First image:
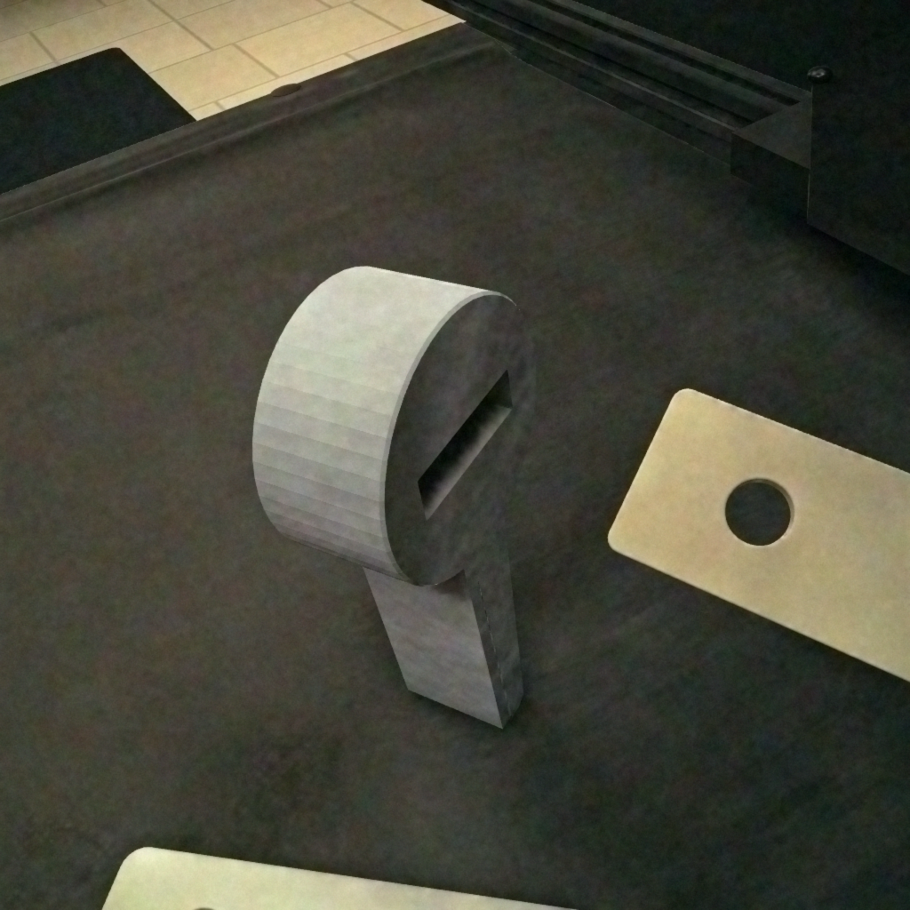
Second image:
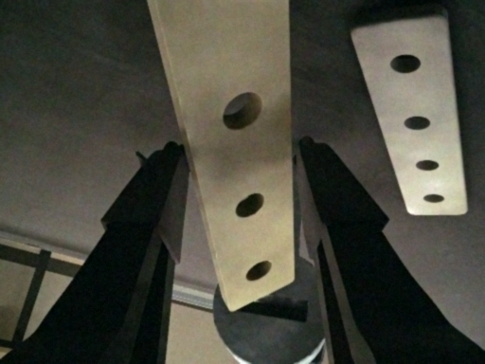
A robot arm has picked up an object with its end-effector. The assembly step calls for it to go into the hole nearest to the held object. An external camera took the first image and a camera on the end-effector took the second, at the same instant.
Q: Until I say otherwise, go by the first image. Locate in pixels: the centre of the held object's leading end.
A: (639, 467)
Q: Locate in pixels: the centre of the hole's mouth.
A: (468, 442)
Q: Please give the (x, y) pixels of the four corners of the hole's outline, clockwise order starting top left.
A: (507, 368), (512, 408), (426, 521), (417, 481)
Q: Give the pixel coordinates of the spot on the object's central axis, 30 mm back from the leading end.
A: (827, 546)
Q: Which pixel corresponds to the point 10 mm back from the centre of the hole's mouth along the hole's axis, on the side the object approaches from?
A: (521, 457)
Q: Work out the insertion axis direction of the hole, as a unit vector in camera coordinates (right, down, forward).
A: [-0.86, -0.25, 0.45]
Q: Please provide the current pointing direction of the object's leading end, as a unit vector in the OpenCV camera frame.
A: [-0.89, -0.39, 0.24]
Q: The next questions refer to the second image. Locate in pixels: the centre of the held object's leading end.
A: (259, 290)
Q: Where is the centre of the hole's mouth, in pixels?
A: (271, 305)
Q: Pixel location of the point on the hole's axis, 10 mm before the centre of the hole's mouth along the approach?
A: (271, 300)
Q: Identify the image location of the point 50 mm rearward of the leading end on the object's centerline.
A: (250, 208)
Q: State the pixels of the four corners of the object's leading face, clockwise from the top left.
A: (223, 299), (286, 268), (294, 281), (231, 313)
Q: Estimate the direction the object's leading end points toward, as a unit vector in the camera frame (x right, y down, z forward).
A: [0.08, 0.65, 0.76]
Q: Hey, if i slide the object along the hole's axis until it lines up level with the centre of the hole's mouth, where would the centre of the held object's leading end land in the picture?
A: (263, 307)
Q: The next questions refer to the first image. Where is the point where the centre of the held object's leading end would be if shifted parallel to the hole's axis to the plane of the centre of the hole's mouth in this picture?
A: (477, 423)
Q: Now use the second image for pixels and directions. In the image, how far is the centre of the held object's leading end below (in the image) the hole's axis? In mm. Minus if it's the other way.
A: 0.7
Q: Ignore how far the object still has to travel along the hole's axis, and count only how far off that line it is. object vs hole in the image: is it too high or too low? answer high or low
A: low
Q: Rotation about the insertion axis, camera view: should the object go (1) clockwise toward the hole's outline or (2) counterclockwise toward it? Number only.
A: 1
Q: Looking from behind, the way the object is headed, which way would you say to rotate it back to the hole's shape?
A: Clockwise.
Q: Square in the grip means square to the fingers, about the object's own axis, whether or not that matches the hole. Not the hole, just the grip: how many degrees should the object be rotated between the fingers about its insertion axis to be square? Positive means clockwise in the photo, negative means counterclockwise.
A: 26°
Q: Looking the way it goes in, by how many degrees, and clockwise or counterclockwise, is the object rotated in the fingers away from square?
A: It's rotated 26° counterclockwise away from square.
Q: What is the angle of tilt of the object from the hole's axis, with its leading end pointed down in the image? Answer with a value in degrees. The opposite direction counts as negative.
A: 15
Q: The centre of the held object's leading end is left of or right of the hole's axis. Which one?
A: left
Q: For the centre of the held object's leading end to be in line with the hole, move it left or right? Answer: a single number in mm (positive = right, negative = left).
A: 3.6
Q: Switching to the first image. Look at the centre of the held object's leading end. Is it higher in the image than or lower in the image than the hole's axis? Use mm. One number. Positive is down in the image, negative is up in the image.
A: -3.4
